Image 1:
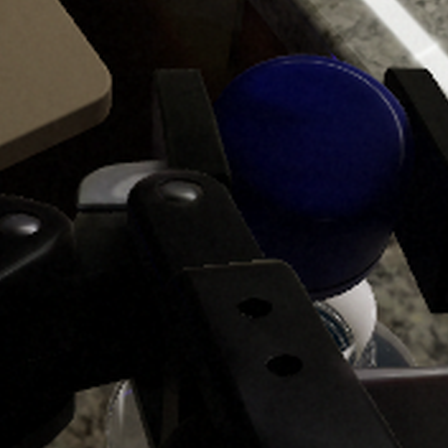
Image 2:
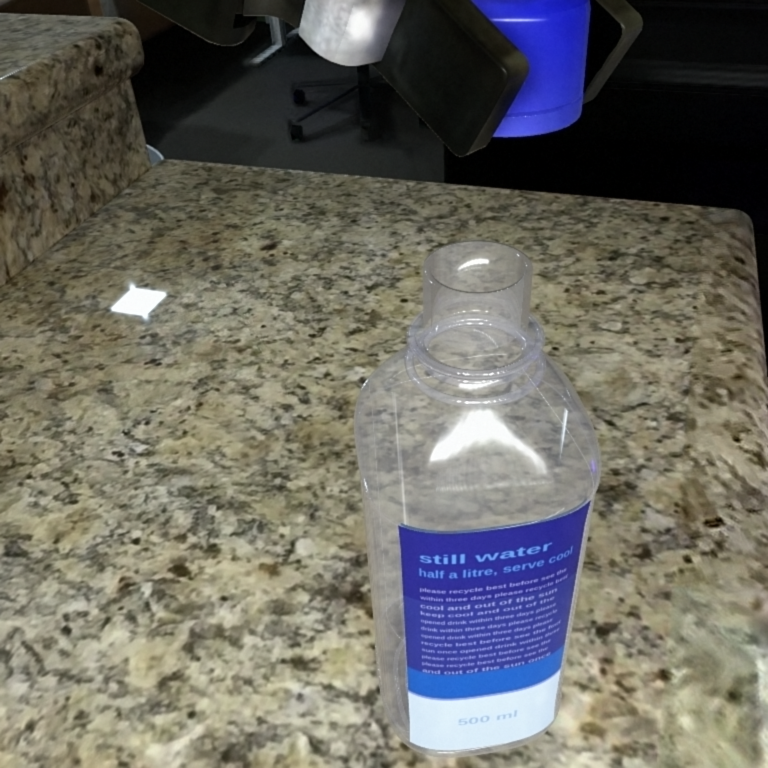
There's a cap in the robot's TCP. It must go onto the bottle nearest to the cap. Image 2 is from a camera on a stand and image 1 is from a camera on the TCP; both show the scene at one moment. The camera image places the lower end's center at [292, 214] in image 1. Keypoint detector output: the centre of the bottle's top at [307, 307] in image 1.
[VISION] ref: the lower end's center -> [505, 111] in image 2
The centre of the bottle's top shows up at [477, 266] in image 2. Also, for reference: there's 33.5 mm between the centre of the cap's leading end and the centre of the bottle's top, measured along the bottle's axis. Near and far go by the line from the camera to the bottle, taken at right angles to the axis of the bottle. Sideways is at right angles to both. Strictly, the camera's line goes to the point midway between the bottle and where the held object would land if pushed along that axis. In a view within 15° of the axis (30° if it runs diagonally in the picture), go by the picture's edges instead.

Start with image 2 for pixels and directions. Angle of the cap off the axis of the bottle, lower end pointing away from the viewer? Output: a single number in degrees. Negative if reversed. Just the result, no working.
-1.7
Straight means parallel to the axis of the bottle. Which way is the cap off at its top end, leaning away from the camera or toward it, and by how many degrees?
Away from the camera, 1.7°
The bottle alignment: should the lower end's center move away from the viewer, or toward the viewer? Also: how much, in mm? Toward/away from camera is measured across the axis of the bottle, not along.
toward, 6 mm
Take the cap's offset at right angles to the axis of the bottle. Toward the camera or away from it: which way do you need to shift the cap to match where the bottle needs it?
Toward
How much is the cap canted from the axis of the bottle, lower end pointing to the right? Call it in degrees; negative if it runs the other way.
-0.1
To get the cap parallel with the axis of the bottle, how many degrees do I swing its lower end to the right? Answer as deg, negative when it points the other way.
0.1
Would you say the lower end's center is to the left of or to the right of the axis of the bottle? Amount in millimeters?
right, 5 mm
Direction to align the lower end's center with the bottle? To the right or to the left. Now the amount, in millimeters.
left, 5 mm
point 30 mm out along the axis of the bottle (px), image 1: [338, 223]
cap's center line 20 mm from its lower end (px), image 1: [310, 144]
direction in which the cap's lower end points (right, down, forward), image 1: [0.01, 0.64, 0.77]
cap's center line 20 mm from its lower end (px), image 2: [510, 7]
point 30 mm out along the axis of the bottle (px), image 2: [481, 139]
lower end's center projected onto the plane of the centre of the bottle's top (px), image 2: [498, 253]
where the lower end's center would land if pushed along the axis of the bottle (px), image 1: [264, 310]
